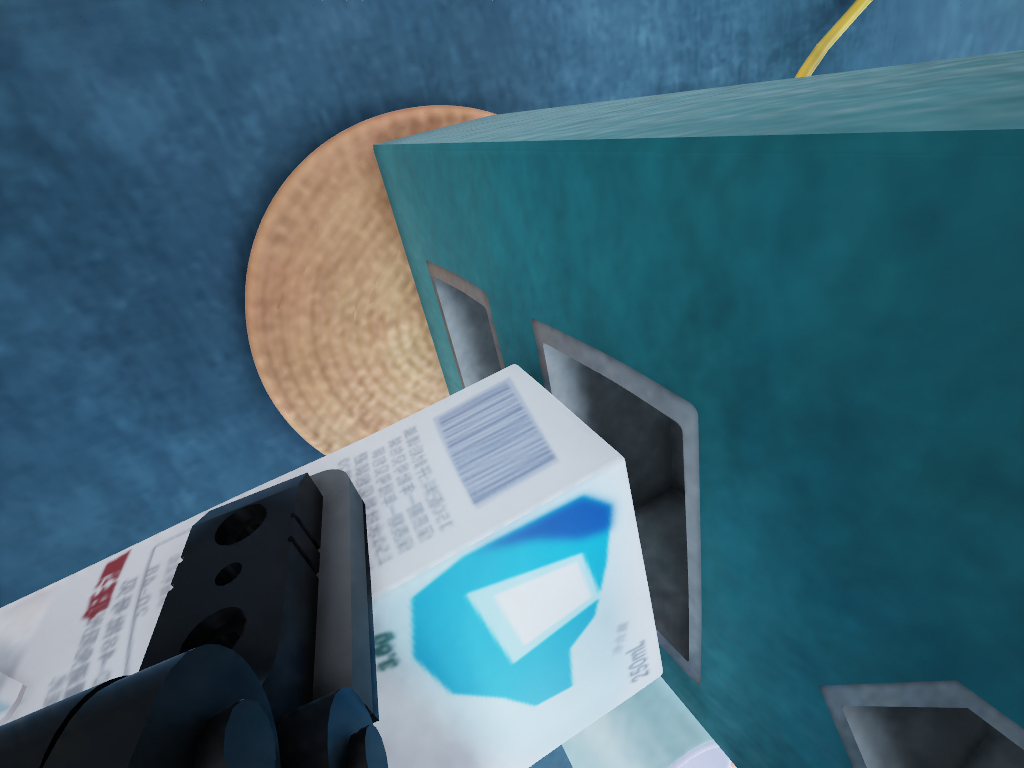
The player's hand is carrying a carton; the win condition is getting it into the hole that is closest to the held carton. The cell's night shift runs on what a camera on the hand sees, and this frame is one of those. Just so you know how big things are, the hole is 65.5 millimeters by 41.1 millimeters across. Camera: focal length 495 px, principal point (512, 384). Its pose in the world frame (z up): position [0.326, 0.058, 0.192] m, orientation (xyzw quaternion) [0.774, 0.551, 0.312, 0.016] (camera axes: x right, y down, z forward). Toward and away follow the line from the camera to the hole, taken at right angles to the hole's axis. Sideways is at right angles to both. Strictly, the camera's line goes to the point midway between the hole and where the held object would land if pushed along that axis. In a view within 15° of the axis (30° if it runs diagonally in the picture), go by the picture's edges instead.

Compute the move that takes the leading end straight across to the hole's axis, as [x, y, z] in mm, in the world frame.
[-1.8, 0.0, 1.5]

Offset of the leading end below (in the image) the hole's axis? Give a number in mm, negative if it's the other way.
0.0

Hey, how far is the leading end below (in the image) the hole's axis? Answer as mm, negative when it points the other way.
0.0
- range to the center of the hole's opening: 11.1 cm

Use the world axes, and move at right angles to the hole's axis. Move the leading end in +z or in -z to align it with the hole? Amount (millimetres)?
+z, 1.5 mm

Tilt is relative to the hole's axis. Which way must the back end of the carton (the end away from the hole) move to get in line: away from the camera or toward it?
Toward it

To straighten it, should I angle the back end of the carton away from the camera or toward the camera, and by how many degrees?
Toward the camera, 5 degrees
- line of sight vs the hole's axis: 67 deg
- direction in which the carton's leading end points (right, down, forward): [0.88, -0.42, 0.24]
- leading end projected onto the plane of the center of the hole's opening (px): (612, 505)

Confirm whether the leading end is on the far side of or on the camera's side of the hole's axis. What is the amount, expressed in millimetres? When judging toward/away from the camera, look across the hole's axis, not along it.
far side, 2.3 mm

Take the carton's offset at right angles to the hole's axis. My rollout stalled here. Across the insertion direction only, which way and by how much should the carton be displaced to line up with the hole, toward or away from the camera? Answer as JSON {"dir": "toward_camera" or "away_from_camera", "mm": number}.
{"dir": "toward_camera", "mm": 2.3}
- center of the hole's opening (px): (616, 503)
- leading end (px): (591, 518)
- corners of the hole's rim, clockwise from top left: (541, 338), (685, 424), (689, 666), (579, 544)
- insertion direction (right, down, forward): [0.86, -0.39, 0.32]

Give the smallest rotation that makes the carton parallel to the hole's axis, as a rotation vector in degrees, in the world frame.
[-4, 0, -4]
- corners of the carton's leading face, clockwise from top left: (515, 360), (630, 459), (666, 675), (570, 548)
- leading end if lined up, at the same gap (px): (594, 516)
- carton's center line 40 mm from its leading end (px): (420, 617)
